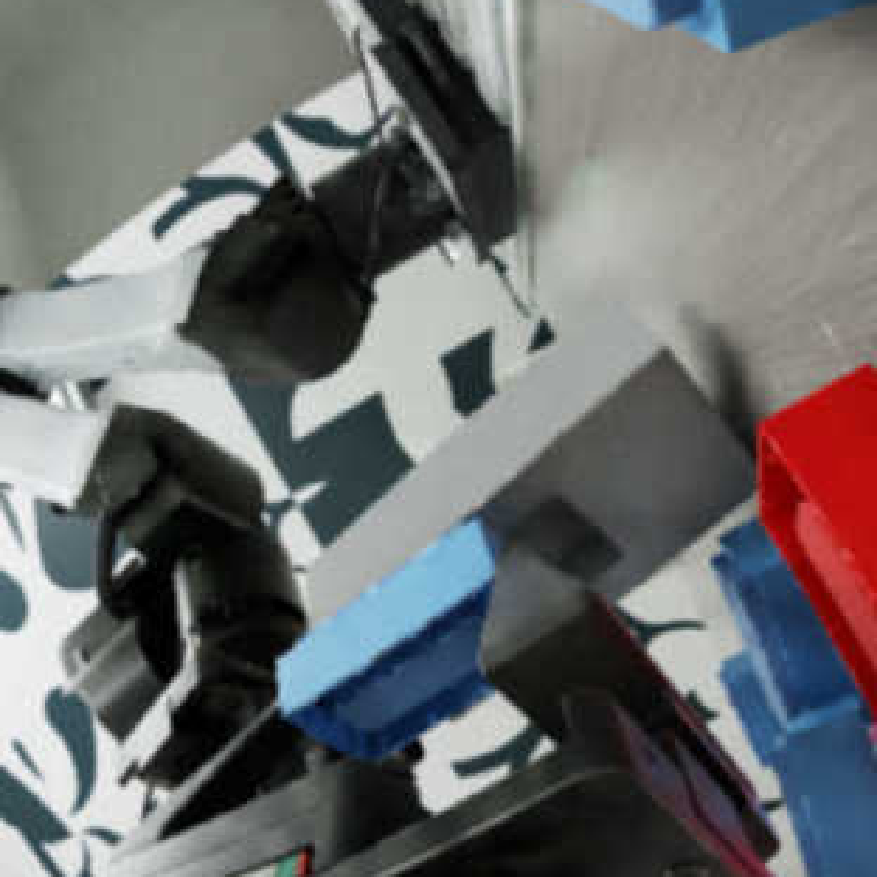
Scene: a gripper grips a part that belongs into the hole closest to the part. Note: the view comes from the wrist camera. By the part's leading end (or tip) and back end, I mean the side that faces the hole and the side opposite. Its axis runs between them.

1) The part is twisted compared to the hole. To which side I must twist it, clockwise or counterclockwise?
Counterclockwise
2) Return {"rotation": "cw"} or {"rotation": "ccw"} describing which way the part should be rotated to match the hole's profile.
{"rotation": "ccw"}
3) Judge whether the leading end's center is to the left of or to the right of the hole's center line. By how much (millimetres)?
24.0 mm left
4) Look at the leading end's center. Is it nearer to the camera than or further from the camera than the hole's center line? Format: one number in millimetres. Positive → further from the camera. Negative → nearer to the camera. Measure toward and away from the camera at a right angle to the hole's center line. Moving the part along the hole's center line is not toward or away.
-11.9
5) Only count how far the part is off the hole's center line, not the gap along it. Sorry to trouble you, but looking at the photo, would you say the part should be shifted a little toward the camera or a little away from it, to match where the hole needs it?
away
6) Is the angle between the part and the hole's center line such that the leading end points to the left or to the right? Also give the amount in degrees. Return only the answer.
1 deg left
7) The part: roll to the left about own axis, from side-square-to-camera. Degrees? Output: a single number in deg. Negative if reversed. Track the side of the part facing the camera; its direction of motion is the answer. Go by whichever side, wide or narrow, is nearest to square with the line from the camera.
31
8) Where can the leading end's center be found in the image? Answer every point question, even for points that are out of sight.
(408, 610)
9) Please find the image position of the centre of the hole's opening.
(499, 599)
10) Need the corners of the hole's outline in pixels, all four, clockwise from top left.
(372, 641), (554, 489), (627, 554), (454, 686)
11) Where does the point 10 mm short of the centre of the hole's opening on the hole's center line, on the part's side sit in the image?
(508, 625)
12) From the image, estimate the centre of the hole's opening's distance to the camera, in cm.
20.0 cm
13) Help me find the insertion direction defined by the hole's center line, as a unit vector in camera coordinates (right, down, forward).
[-0.20, -0.61, 0.77]
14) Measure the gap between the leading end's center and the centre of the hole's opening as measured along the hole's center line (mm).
6.9
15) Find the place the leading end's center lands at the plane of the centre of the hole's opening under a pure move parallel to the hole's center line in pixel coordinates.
(404, 591)
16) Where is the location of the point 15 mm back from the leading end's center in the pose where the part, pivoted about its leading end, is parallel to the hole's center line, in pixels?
(416, 653)
